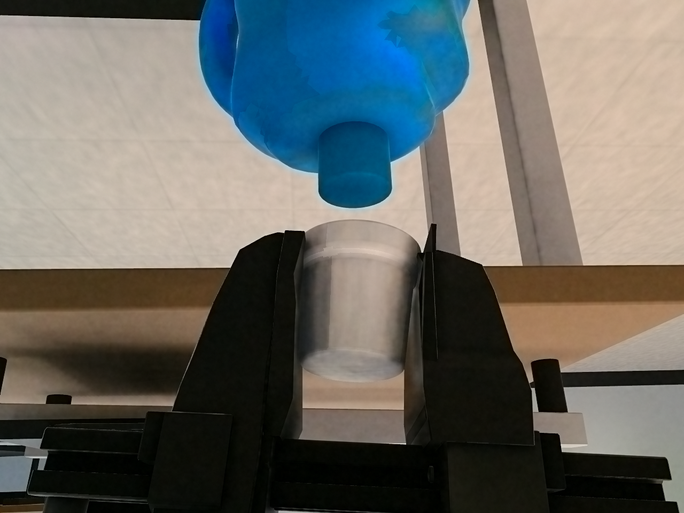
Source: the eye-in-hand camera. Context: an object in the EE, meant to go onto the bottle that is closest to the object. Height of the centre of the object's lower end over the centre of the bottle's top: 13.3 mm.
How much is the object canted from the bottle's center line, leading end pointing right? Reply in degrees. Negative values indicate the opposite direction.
5.3

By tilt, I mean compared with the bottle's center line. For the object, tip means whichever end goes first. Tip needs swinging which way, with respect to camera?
Toward the camera.

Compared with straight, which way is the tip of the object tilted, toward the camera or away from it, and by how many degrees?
Away from the camera, 6.3°

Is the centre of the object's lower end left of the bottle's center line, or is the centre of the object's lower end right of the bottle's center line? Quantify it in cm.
0.01 cm right

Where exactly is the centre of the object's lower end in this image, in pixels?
[358, 251]

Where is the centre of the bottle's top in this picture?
[355, 192]

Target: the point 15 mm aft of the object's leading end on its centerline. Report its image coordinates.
[354, 321]

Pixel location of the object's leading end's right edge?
[421, 253]

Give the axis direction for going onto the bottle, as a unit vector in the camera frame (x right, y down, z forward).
[-0.03, -0.92, 0.38]

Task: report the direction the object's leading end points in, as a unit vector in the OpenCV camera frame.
[0.07, -0.88, 0.47]

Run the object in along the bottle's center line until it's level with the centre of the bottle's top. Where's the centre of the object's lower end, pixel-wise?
[355, 192]

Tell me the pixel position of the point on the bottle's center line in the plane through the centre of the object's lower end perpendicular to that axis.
[358, 251]

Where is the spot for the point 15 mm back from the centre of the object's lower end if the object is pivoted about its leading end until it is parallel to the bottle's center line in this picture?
[361, 324]
